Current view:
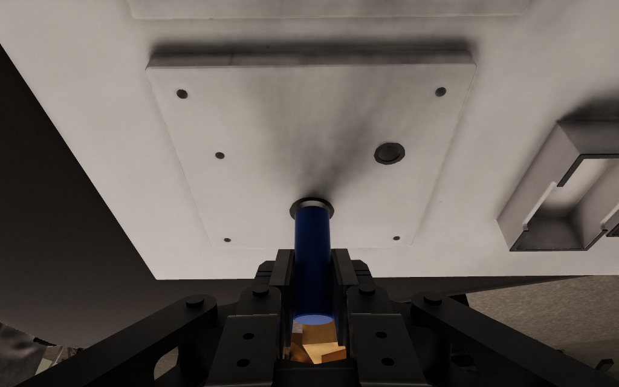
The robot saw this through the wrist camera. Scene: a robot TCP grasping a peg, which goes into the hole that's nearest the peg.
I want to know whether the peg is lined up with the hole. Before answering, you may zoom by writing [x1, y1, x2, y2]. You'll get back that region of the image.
[210, 160, 380, 330]
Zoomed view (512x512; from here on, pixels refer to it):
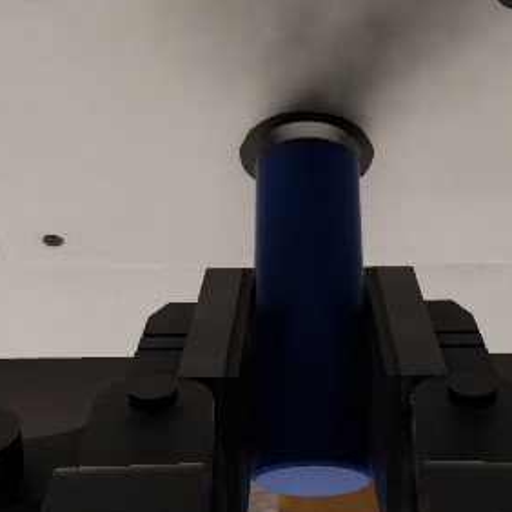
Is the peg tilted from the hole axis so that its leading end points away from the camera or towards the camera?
Towards
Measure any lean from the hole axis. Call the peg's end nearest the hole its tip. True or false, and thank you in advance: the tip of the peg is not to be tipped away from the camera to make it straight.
False
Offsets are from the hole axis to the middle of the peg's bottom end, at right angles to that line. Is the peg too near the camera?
Yes
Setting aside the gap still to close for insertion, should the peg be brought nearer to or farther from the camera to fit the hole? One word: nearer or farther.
farther
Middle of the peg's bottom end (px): (307, 162)
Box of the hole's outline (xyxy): [253, 121, 360, 187]
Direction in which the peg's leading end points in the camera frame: [-0.01, -0.83, 0.55]
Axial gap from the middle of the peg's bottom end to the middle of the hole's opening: 4 mm
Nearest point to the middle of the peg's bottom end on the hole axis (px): (307, 174)
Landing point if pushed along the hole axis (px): (306, 143)
